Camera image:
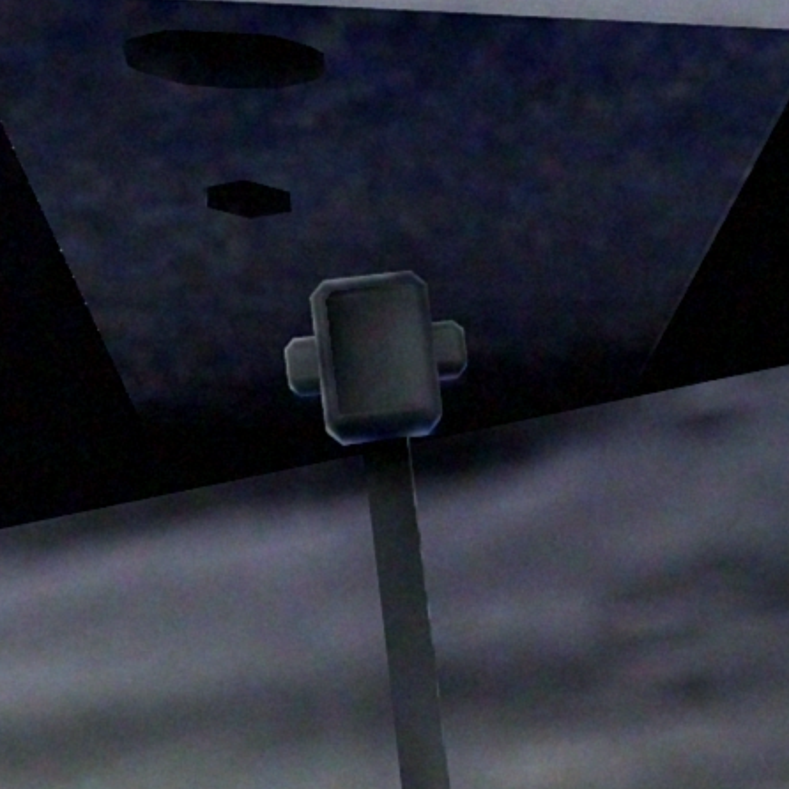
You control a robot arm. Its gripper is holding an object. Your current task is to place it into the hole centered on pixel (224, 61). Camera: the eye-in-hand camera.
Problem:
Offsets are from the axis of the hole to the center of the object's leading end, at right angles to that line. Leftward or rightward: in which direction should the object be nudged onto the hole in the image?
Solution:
Leftward

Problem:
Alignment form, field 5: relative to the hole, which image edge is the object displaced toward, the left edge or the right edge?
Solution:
Right edge

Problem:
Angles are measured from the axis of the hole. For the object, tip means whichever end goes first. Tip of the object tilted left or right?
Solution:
Left

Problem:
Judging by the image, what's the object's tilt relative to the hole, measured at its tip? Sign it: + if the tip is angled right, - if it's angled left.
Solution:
-7°

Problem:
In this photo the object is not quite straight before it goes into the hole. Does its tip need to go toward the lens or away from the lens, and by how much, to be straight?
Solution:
Away from the lens, 7°

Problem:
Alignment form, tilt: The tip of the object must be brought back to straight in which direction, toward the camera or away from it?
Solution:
The tip must be brought back 7° away from the camera.

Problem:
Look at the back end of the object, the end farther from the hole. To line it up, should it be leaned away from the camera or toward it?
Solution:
Toward it
